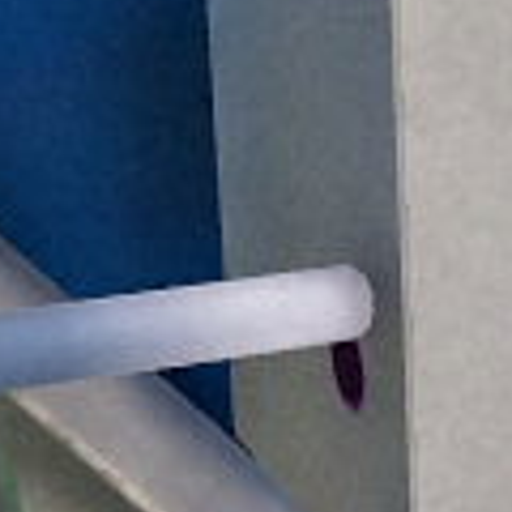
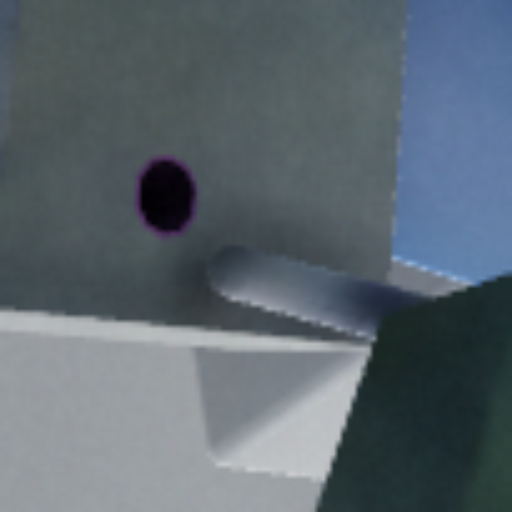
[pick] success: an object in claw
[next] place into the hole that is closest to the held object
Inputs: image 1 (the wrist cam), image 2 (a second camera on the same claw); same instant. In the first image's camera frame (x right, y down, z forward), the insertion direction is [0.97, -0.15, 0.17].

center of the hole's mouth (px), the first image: (346, 363)
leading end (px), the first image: (360, 301)
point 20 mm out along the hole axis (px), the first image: (116, 399)
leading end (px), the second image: (222, 269)
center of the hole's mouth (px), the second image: (167, 196)
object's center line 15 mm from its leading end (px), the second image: (323, 291)
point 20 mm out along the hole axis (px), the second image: (299, 185)
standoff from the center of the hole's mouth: 1.0 mm
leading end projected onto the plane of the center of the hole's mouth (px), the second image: (216, 269)
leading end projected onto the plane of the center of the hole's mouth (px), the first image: (372, 299)
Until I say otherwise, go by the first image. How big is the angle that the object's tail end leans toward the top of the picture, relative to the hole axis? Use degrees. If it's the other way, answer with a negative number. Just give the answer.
1
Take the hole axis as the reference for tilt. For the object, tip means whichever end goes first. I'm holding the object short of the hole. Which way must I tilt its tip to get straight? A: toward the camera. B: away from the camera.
A
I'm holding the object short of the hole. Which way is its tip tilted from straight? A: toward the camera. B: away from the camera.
B
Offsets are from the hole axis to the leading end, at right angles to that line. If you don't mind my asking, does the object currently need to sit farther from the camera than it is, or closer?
farther
